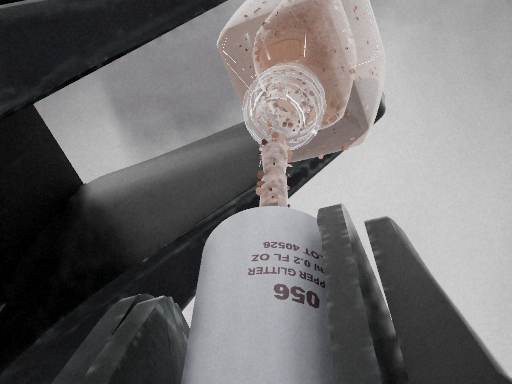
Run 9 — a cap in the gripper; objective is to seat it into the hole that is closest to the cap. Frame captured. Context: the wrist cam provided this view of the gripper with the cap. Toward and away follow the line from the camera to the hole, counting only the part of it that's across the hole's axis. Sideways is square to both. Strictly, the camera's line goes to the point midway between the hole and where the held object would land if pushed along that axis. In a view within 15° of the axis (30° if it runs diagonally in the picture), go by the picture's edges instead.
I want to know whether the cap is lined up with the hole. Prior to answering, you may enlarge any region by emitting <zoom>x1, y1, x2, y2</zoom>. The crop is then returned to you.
<zoom>100, 50, 350, 300</zoom>
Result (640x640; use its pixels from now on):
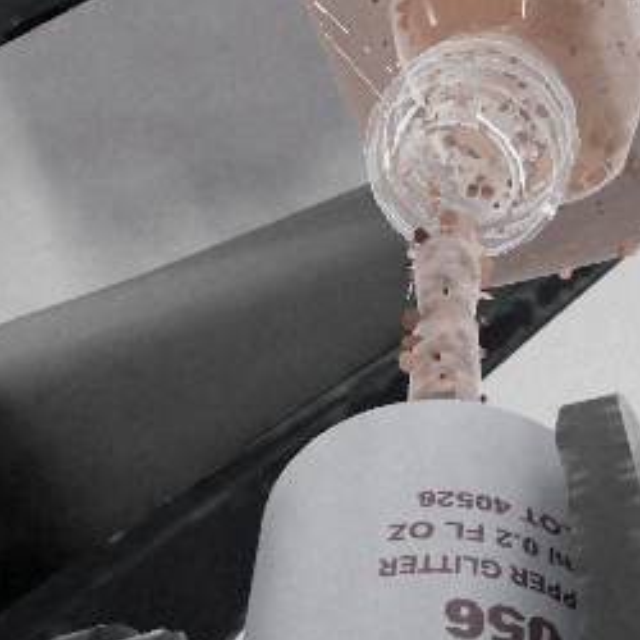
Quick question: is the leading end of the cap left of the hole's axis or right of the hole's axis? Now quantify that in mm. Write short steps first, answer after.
Leading end at (447, 232), hole at (456, 178)
Gap along the axis ≈ 5.9 mm
Pushed straight in, it lands at (468, 184)
Its miss has a component of 13.6 px right
Scale that way ≈ 17.58 px/mm
Offset = 13.6 / 17.58 = 0.8 mm
Answer: Right, 0.8 mm
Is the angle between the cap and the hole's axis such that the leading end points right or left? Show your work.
Leading end at (447, 232)
20 mm back along its center line: (442, 460)
If it were straight, that would be at (354, 446)
The difference has a component of 85.8 px right
At about 23.07 px/mm, that's 85.8 / 23.07 = 3.7 mm
Its rear end leans asin(3.7 / 20) = 11° that way, so its leading end points left
Answer: Left
